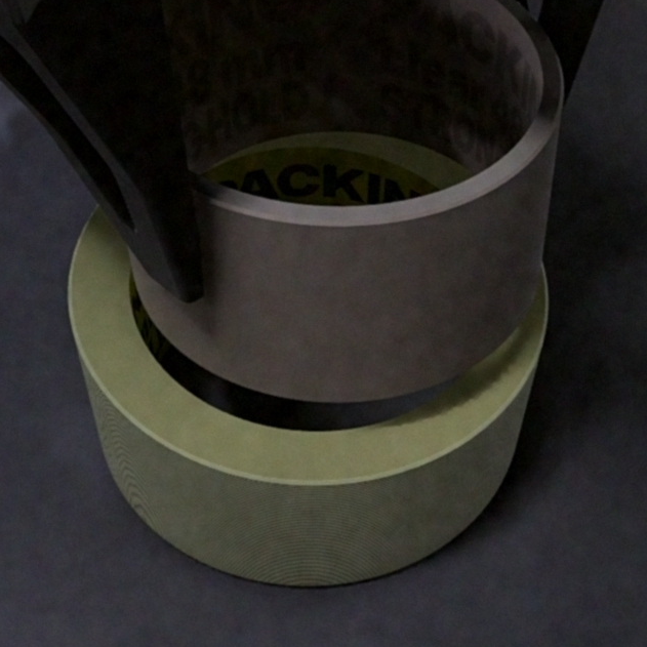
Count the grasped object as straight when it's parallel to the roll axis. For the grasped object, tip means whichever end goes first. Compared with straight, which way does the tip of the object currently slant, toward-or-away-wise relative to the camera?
Toward the camera
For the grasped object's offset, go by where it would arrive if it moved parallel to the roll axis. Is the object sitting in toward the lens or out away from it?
out
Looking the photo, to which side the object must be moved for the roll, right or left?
Left
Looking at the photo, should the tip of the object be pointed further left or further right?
It should be pointed further left.
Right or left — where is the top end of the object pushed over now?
It is pushed over to the left.
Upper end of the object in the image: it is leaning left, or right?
left
